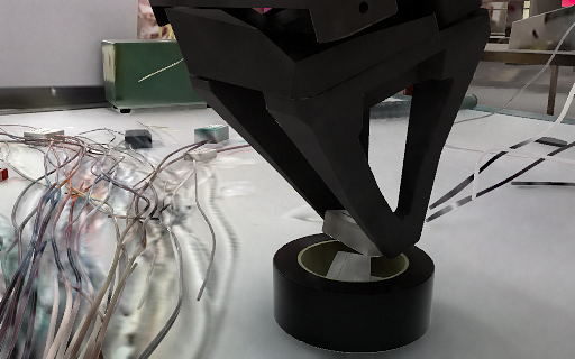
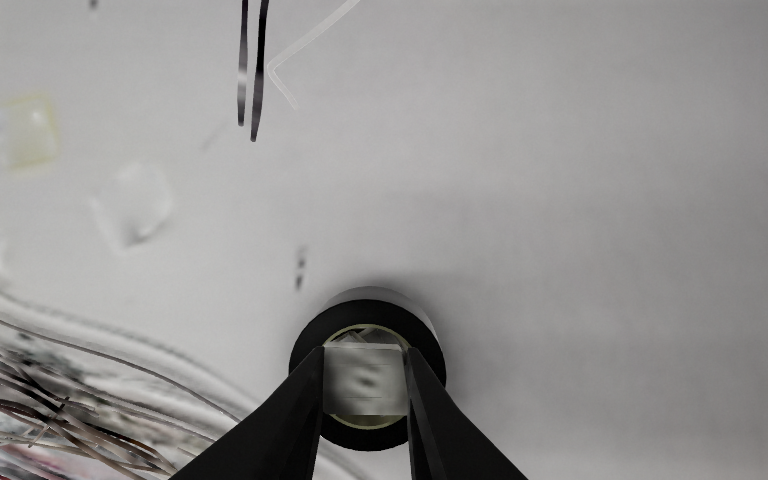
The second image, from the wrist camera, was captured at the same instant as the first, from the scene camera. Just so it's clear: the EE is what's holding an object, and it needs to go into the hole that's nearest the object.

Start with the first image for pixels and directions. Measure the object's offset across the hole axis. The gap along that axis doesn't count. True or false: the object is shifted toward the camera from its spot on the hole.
False
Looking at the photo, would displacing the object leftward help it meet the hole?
Yes
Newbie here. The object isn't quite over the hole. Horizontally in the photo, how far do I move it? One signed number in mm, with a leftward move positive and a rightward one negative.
+3.7 mm
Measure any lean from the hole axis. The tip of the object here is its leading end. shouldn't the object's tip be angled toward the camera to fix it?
no
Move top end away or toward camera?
toward
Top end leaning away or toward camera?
away
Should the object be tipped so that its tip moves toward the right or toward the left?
Its tip should move toward the right.
